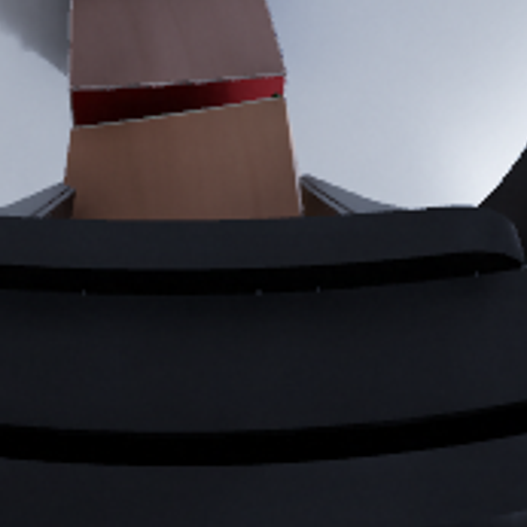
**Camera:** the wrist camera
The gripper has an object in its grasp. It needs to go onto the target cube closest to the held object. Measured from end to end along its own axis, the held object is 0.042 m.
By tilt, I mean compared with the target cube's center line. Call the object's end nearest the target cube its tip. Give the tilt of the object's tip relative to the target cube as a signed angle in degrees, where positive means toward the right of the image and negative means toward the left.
+5°

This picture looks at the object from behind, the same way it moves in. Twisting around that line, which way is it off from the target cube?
Counterclockwise.

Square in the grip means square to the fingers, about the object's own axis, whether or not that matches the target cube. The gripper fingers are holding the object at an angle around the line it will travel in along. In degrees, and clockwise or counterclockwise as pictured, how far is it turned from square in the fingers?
12 degrees, counterclockwise

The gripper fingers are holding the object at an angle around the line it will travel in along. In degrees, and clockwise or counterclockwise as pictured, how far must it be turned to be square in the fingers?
12 degrees, clockwise

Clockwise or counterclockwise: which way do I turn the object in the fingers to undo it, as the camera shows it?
clockwise

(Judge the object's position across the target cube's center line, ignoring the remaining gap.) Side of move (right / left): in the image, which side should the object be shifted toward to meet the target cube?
Left

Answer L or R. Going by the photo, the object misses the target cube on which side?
R
